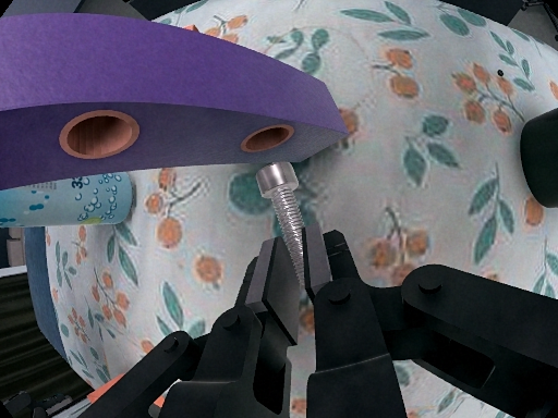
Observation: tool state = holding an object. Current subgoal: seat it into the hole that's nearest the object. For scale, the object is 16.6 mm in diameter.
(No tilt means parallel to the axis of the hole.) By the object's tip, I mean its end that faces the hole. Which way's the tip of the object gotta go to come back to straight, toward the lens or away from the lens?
Toward

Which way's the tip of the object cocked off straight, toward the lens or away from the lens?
Away

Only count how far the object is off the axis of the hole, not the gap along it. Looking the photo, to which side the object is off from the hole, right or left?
Left
